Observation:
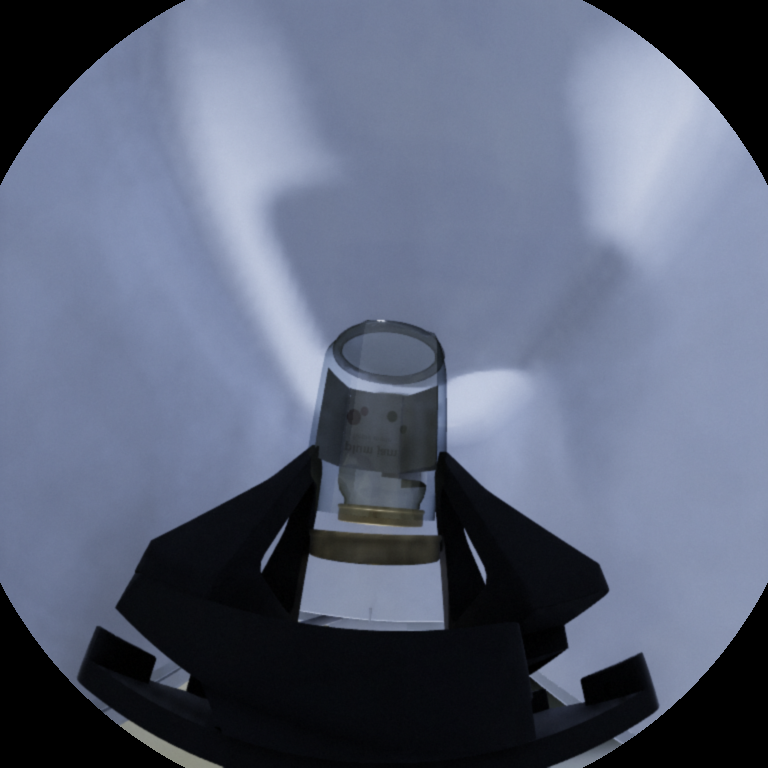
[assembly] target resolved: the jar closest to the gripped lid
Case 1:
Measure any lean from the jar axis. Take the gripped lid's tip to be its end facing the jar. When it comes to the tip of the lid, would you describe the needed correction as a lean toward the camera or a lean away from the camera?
Toward
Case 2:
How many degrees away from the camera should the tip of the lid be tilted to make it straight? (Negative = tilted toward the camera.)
-3.8°
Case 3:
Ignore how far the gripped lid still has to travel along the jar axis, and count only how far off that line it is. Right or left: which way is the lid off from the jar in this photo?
It's off to the right.
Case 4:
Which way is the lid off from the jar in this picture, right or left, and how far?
Right, 0.7 mm
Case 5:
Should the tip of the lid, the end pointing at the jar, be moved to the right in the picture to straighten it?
Yes
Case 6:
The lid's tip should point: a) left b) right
b
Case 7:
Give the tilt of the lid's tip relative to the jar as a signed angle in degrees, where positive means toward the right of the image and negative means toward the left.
-2.0°
